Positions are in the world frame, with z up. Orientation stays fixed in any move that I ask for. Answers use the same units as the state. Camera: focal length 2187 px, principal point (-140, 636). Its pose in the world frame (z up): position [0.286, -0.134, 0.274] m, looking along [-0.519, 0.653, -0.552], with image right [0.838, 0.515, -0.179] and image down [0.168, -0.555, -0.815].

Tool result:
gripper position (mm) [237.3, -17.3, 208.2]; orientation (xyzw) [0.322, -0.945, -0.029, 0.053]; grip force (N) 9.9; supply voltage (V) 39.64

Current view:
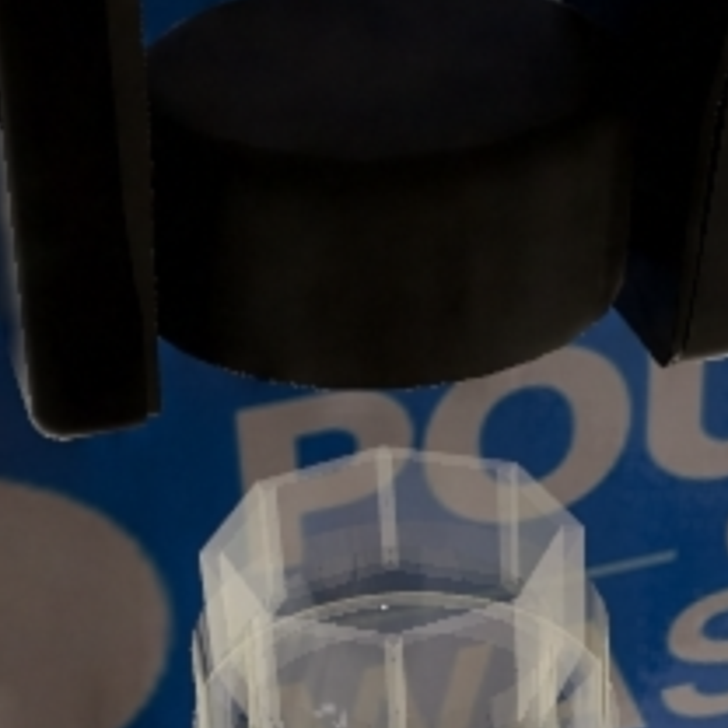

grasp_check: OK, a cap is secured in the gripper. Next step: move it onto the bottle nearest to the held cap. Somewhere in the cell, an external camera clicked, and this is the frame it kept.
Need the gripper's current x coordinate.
237.3 mm
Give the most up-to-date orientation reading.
[0.322, -0.945, -0.029, 0.053]
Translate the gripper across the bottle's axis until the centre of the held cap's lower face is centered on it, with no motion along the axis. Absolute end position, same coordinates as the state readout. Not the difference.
[237.6, -17.4, 208.2]
